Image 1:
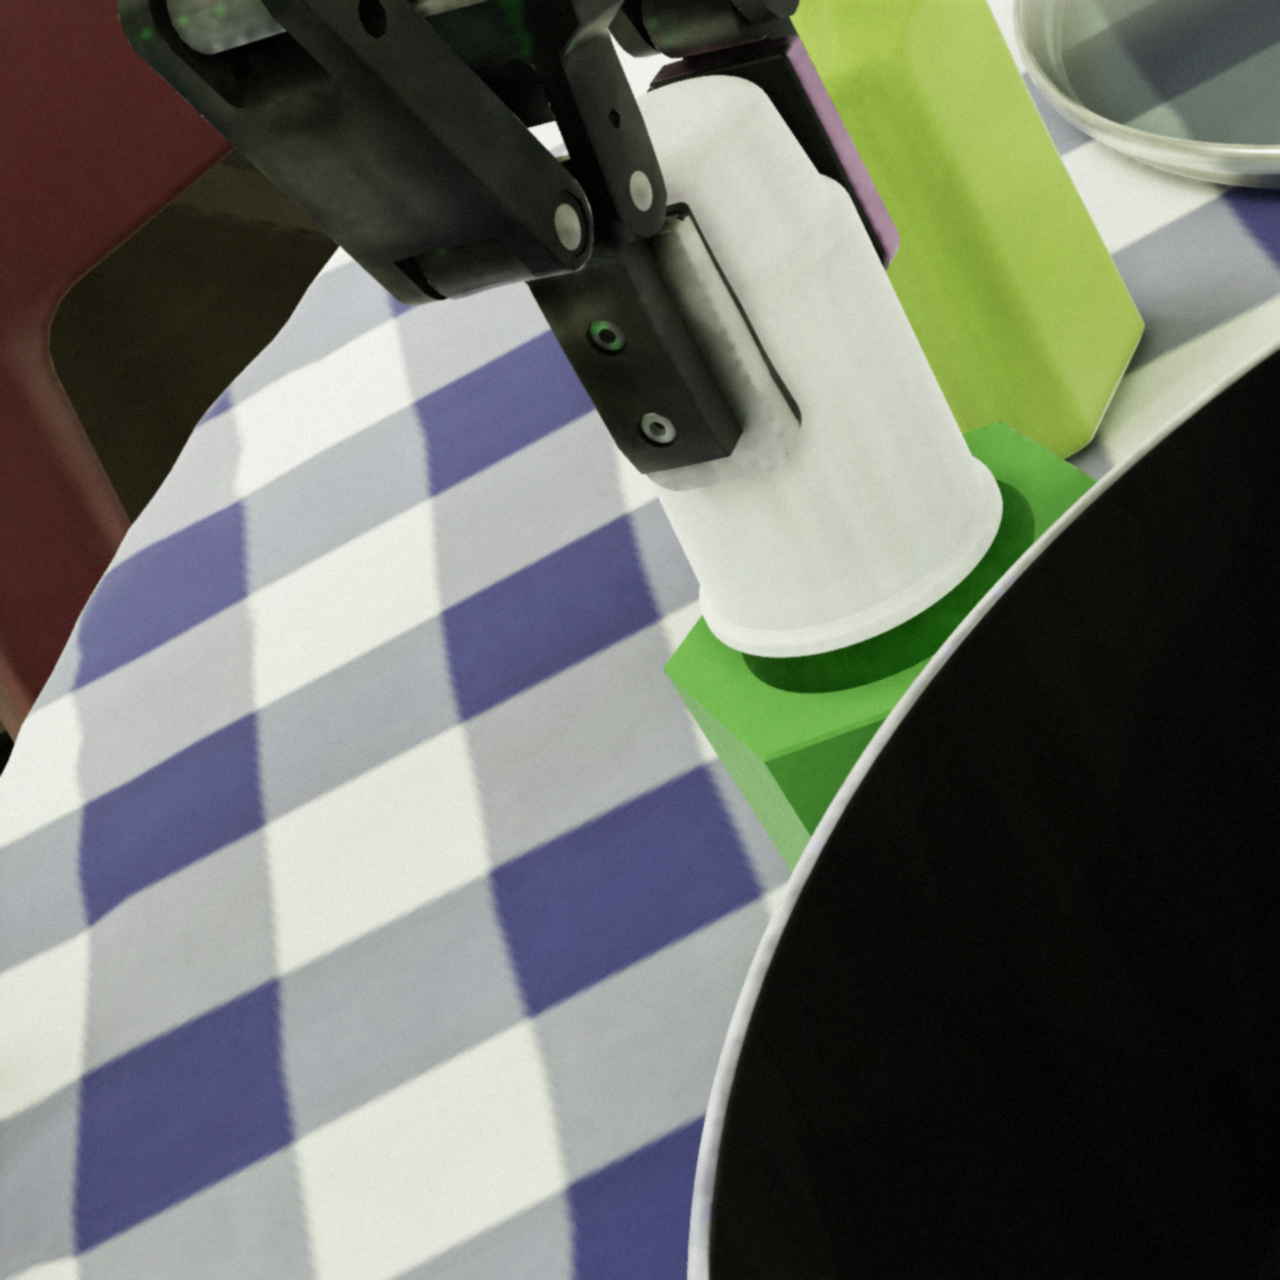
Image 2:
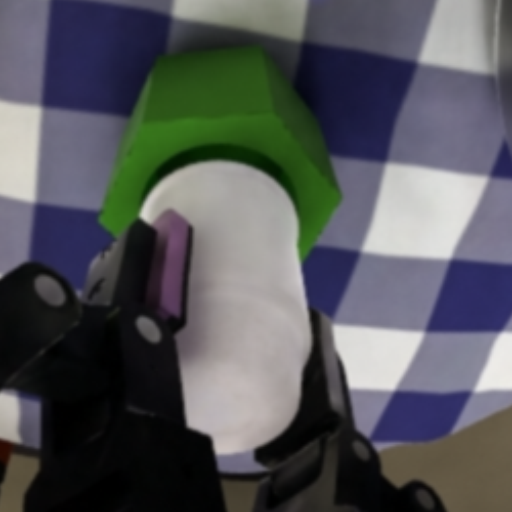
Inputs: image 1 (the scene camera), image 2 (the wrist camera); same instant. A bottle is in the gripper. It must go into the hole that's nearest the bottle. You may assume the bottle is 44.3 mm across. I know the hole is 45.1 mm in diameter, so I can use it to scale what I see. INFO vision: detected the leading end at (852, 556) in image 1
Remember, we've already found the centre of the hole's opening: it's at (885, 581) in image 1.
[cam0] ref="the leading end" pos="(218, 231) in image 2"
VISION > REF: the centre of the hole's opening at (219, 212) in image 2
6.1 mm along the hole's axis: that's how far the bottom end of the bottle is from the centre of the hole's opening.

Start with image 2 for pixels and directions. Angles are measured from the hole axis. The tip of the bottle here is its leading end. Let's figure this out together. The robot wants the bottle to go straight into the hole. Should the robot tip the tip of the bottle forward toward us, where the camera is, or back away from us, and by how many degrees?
Forward toward us, 4 degrees.

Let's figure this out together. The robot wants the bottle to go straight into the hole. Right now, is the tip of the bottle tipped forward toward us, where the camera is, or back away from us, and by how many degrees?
Back away from us, 4 degrees.

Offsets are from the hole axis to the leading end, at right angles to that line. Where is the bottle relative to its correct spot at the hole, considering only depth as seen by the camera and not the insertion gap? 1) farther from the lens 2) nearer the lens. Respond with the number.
1

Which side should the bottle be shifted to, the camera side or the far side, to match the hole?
The camera side, 2.1 mm.

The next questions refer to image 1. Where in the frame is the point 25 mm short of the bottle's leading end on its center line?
(783, 411)

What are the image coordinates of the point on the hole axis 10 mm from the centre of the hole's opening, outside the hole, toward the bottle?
(854, 527)

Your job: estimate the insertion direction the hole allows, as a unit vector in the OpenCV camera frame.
[0.46, 0.73, 0.50]

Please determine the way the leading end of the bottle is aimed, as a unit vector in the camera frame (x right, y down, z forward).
[0.40, 0.77, 0.50]

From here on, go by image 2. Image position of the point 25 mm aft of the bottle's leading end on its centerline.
(218, 282)

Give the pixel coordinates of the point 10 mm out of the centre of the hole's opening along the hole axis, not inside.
(219, 233)

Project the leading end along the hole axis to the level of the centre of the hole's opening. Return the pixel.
(217, 219)

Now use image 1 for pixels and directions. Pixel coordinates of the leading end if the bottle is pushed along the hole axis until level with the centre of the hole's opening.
(871, 589)

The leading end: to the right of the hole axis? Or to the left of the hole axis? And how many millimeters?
2.2 mm left

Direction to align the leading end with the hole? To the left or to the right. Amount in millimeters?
2.2 mm right
